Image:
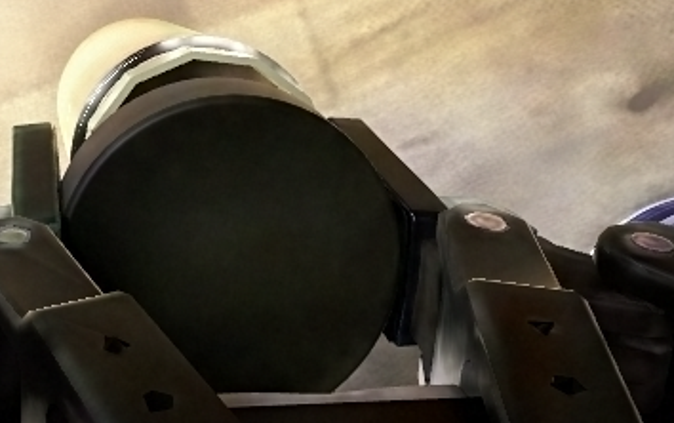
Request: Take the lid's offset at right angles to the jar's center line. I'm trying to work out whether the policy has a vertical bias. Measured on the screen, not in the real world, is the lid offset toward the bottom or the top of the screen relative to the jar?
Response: Bottom
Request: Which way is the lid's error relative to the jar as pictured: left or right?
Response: Left
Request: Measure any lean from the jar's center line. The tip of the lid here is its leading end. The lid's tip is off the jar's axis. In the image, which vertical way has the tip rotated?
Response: Up
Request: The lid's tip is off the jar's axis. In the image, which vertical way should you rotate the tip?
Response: Down
